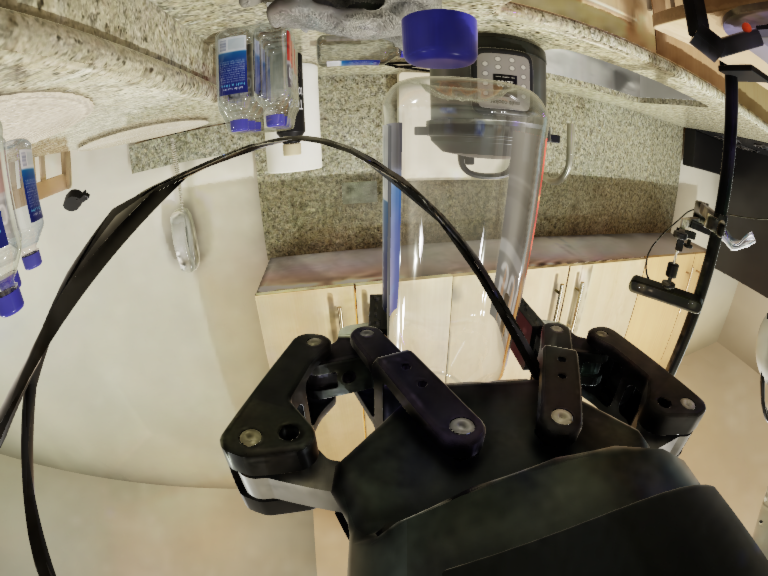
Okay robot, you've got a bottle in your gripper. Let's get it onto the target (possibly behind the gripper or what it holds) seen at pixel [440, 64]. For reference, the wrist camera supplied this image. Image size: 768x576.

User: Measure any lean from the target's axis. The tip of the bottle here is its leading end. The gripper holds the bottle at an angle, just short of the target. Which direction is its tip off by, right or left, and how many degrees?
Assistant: Right, 3 degrees
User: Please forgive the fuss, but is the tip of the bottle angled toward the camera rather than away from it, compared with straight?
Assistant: Yes
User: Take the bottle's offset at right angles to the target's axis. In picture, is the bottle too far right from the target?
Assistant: Yes
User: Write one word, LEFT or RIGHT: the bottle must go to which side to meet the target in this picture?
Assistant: LEFT
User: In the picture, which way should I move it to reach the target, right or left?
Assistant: left
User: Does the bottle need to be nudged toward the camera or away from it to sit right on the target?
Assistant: Away from it
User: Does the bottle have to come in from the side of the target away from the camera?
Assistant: No
